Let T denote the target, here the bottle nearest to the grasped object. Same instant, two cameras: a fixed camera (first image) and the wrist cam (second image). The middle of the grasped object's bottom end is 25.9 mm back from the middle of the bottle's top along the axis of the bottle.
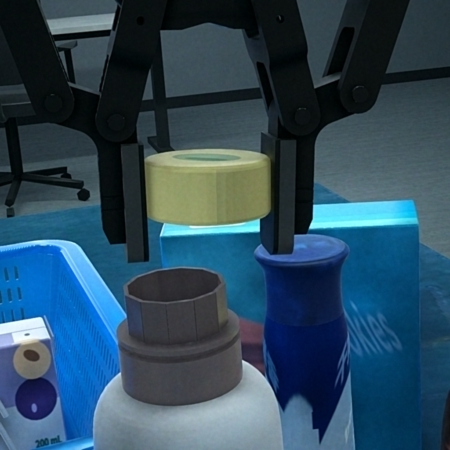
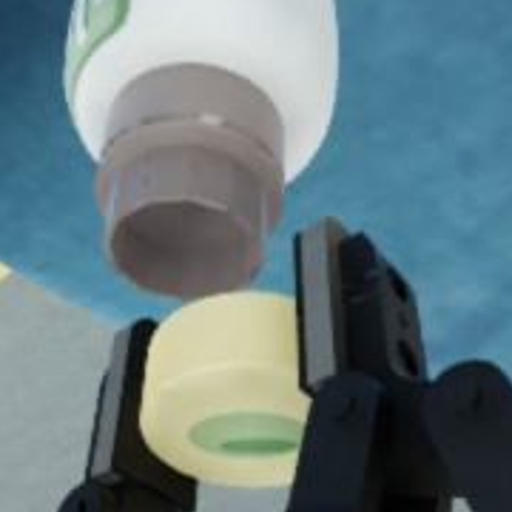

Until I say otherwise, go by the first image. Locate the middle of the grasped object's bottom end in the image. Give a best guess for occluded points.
(207, 213)
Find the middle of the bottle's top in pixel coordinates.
(173, 284)
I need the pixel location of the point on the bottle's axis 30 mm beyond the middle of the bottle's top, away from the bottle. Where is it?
(165, 197)
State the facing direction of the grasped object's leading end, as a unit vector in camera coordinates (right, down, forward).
[0.02, 0.98, 0.22]
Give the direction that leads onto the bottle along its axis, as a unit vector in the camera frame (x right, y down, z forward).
[0.07, 0.95, 0.29]
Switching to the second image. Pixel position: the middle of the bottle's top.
(183, 253)
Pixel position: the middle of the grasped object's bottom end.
(251, 358)
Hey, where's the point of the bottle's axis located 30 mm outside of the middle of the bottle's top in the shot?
(172, 373)
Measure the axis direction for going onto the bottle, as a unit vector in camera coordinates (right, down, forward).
[0.05, -0.86, 0.50]
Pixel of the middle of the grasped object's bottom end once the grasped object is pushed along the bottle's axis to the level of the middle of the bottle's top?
(256, 255)
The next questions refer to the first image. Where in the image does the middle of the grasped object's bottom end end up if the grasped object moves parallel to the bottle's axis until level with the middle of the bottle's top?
(213, 289)
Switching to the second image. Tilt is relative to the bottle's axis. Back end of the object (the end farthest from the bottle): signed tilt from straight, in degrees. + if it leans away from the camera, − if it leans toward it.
-5°
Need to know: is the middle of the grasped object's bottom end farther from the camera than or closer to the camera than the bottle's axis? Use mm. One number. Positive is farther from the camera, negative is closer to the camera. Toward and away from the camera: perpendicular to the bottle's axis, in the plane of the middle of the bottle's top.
-1.2
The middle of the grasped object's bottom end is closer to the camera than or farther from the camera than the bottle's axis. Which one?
closer
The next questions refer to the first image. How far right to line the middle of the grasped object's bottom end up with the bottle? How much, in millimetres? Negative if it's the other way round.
-12.9
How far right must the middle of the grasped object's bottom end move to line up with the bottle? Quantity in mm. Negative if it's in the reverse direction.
-12.9
